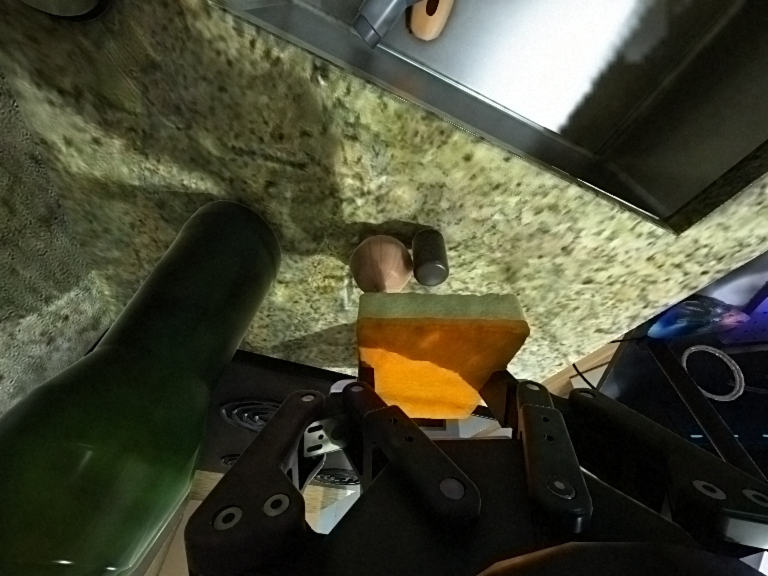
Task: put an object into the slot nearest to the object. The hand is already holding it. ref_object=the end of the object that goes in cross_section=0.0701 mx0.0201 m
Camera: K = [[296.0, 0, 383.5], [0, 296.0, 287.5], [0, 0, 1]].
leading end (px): (416, 404)
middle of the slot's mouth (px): (411, 418)
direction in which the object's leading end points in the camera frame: [-0.01, 0.64, 0.77]

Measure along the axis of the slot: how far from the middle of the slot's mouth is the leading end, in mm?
Can't tell exactly from nearly end-on: probably 111 to 146 mm. A look from the side would settle it.
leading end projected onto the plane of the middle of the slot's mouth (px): (415, 401)
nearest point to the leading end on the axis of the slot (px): (408, 431)

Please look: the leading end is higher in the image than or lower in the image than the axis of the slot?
higher

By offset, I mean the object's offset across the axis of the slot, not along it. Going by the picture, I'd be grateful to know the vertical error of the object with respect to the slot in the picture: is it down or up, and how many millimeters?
Up, 17.0 mm

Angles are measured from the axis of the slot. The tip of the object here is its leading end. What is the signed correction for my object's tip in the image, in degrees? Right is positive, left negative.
6°

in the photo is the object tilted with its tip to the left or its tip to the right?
left

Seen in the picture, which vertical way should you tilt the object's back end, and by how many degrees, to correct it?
Down, 20°
